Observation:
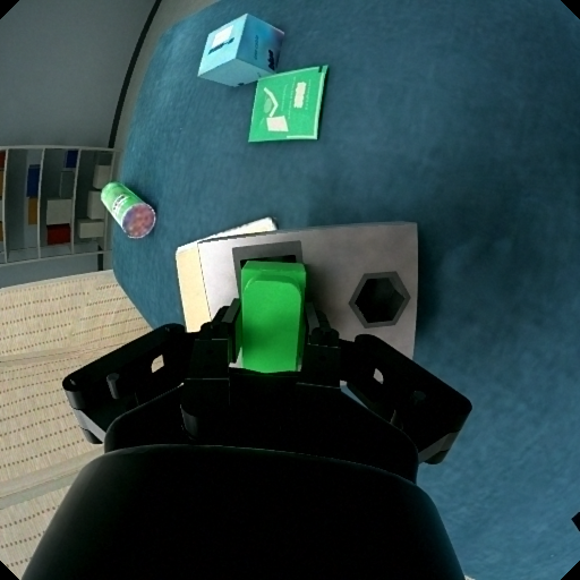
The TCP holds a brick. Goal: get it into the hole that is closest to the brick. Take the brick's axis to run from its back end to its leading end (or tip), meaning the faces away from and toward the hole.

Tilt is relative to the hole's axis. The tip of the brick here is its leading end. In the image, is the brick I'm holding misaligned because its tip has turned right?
No

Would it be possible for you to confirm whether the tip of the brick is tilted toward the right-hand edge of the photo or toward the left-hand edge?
It is tilted toward the left-hand edge.

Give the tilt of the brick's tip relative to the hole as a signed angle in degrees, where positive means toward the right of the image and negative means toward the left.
-4°

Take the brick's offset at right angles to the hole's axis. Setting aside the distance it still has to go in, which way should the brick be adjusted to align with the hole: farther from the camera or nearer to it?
Nearer

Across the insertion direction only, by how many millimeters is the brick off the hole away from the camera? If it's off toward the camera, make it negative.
+1.8 mm

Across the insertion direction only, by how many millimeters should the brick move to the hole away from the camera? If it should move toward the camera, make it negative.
-1.8 mm

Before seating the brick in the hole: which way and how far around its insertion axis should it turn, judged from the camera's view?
counterclockwise 9°

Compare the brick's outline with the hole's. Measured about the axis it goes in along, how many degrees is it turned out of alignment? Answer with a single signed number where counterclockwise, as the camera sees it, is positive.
-9 degrees
